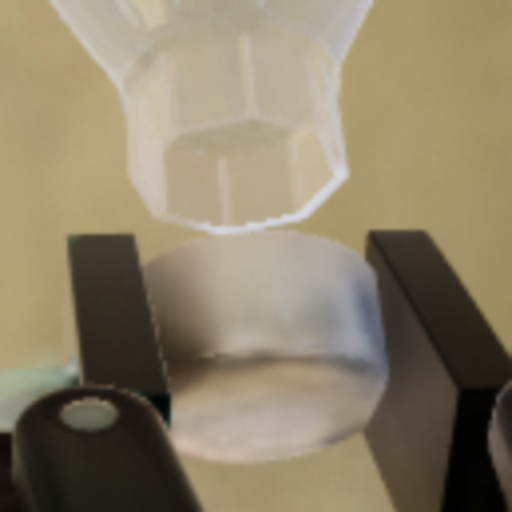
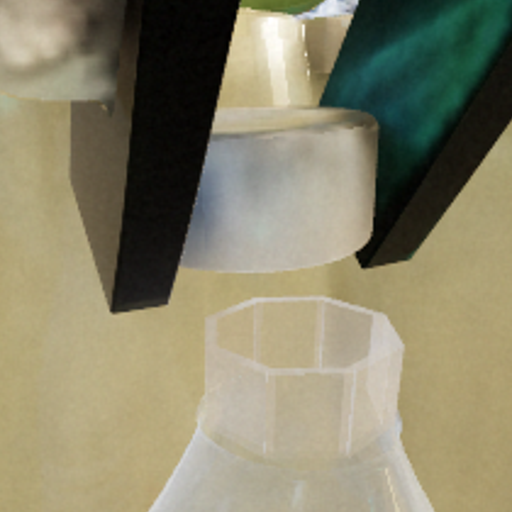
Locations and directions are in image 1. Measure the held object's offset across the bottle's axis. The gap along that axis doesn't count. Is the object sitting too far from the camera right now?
Yes
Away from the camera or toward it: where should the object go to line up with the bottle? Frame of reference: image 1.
Toward it
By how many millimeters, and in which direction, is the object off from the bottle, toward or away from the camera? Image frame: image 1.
10 mm away from the camera
